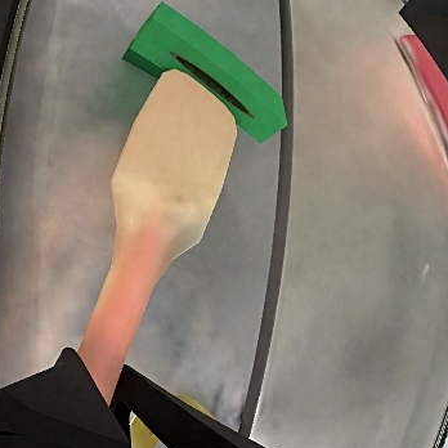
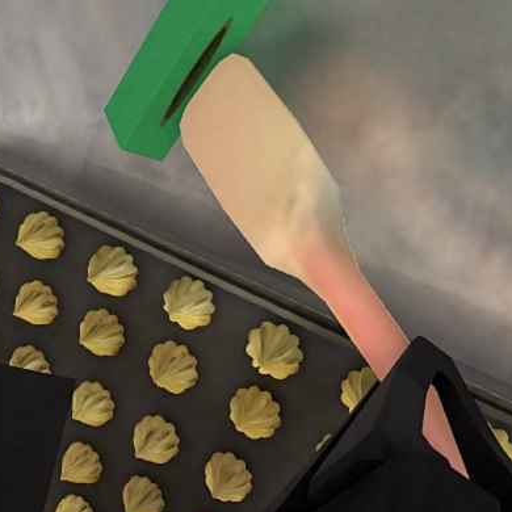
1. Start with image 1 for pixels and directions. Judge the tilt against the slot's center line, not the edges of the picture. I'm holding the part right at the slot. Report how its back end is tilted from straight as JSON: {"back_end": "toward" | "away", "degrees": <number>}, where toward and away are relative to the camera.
{"back_end": "away", "degrees": 5}

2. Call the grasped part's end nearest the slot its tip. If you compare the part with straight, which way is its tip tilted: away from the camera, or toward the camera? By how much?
Toward the camera, 5 degrees

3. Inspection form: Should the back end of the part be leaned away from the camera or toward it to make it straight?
The back end should be leaned 5° toward the camera.

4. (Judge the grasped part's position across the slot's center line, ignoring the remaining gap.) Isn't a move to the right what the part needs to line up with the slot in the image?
Yes

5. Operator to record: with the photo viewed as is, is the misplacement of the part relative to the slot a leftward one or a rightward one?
Leftward

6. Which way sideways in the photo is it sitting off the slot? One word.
left

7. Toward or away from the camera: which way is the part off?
Away from the camera

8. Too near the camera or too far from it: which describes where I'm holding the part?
Too far from it.

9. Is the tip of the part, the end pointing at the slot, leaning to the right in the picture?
Yes
